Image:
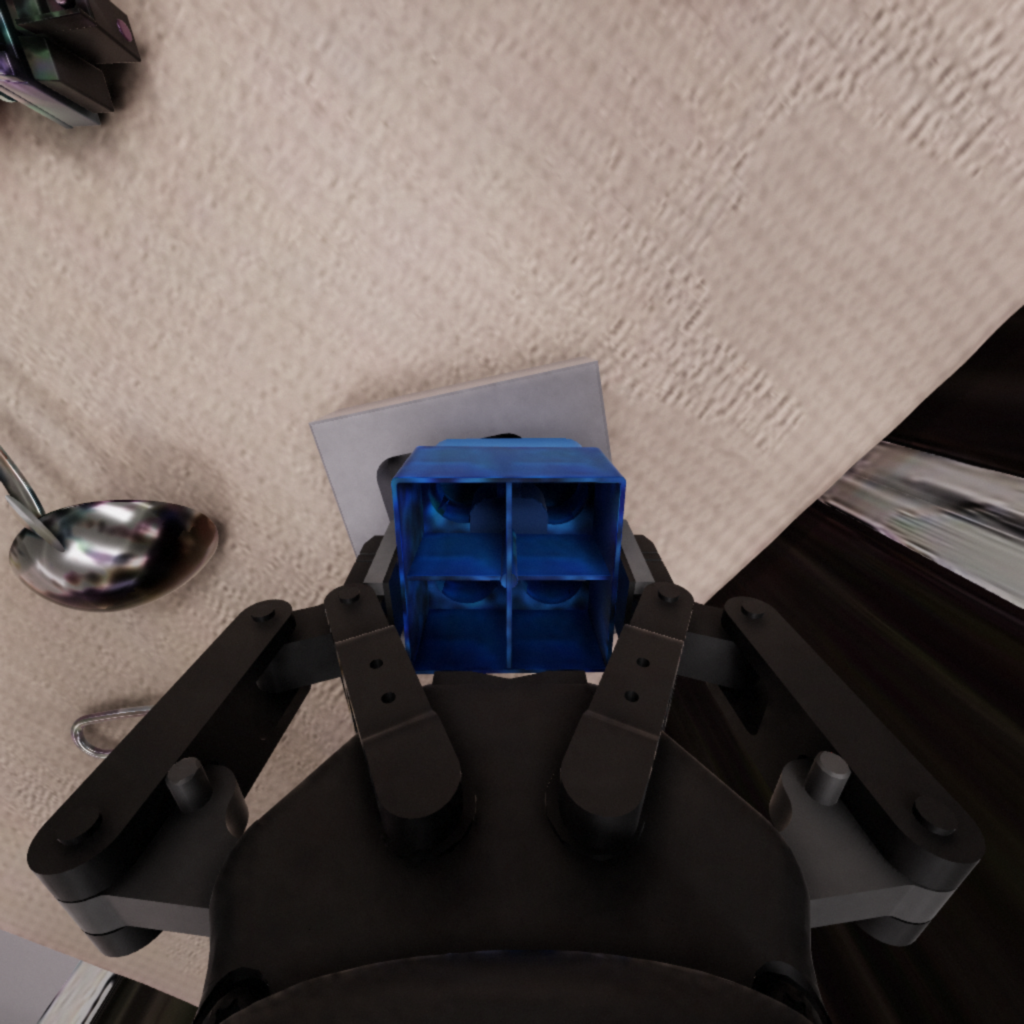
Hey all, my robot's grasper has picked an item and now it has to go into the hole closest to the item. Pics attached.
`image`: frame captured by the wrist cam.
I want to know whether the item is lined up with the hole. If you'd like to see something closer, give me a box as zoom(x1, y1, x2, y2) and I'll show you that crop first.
zoom(280, 330, 720, 770)
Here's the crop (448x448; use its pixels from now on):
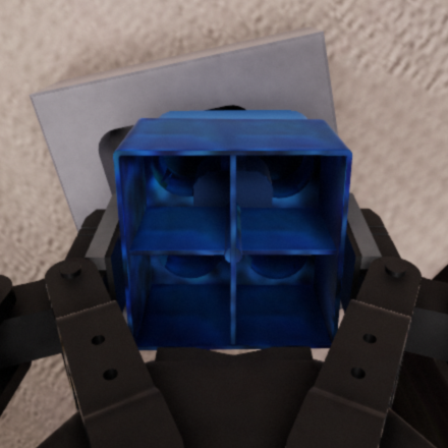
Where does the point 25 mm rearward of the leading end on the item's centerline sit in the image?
(233, 212)
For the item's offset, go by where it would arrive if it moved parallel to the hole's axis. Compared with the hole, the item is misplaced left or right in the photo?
Right
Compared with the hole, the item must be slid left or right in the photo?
Left
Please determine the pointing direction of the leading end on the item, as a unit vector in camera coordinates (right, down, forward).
[-0.01, -0.34, 0.94]
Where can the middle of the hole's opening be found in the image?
(190, 193)
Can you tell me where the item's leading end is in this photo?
(232, 187)
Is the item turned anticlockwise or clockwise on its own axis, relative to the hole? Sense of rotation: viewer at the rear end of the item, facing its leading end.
Clockwise
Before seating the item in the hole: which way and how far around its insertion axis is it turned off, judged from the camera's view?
clockwise 12°
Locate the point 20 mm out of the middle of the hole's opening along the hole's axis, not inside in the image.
(185, 213)
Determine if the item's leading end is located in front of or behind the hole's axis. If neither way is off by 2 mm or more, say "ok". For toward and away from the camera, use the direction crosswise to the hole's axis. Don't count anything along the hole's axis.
In front
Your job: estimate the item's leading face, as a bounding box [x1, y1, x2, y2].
[151, 110, 313, 257]
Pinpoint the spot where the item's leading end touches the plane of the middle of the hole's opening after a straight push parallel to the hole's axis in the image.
(232, 186)
